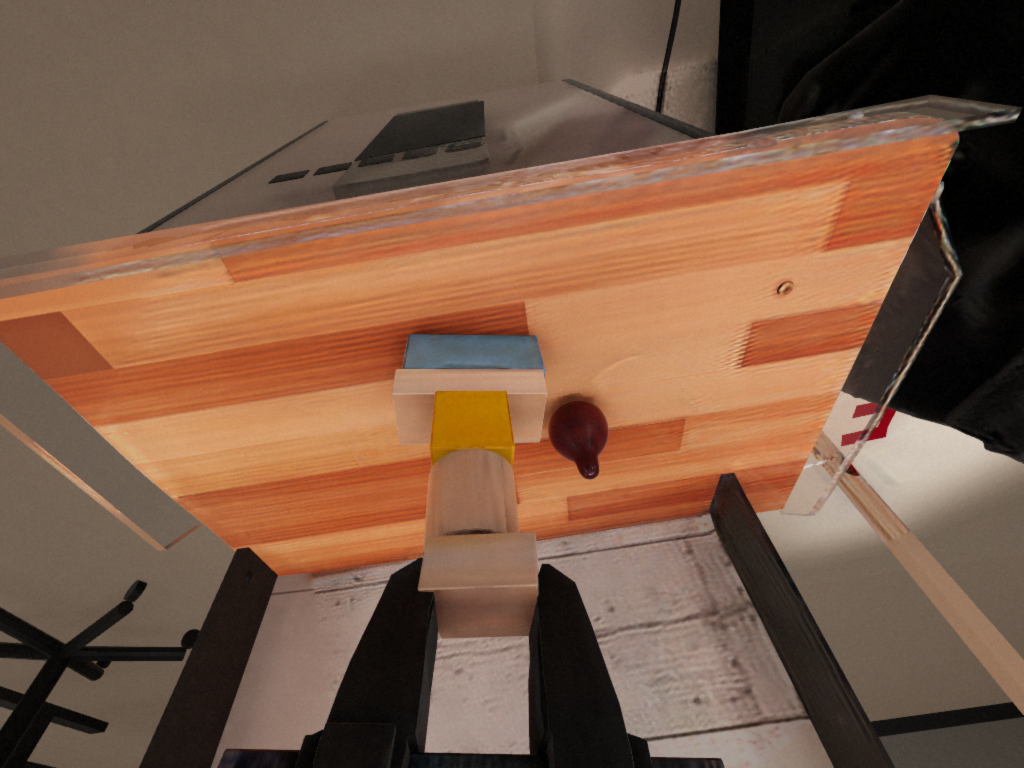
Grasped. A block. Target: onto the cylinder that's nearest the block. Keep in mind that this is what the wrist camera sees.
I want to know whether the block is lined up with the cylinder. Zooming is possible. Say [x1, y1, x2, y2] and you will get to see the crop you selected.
[350, 440, 600, 690]
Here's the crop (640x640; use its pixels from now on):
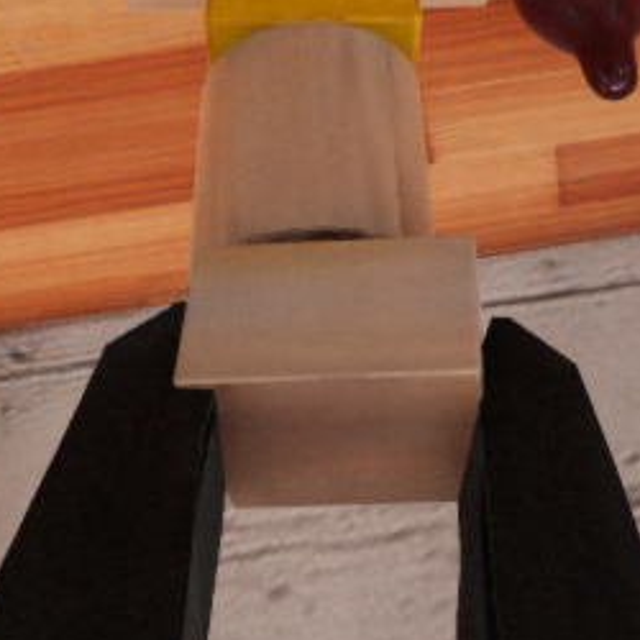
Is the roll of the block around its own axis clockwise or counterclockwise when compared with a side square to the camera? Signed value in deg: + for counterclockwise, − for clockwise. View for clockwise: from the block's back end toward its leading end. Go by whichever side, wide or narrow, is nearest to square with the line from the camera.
9
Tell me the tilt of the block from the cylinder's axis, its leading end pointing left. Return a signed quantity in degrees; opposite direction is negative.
-5
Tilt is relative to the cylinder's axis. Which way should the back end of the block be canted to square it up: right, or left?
It should be canted right.
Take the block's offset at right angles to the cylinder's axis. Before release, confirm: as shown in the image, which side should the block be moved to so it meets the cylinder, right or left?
Left
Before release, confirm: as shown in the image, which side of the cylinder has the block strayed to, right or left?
Right
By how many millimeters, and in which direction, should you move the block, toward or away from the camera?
2 mm away from the camera
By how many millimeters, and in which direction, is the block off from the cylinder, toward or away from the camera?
2 mm toward the camera
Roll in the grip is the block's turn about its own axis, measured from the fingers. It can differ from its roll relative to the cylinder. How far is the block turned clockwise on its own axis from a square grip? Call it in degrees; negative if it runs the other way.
-9
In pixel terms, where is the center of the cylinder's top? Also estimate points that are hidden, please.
x=314, y=300
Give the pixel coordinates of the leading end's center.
x=351, y=311
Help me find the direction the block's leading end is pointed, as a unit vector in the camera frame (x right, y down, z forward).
[0.00, -0.63, 0.78]
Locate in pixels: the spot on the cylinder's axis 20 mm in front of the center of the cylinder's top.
x=317, y=487
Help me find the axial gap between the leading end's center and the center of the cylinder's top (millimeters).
2
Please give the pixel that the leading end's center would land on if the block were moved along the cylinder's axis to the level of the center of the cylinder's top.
x=351, y=291
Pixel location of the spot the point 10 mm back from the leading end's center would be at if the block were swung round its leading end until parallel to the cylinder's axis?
x=355, y=401
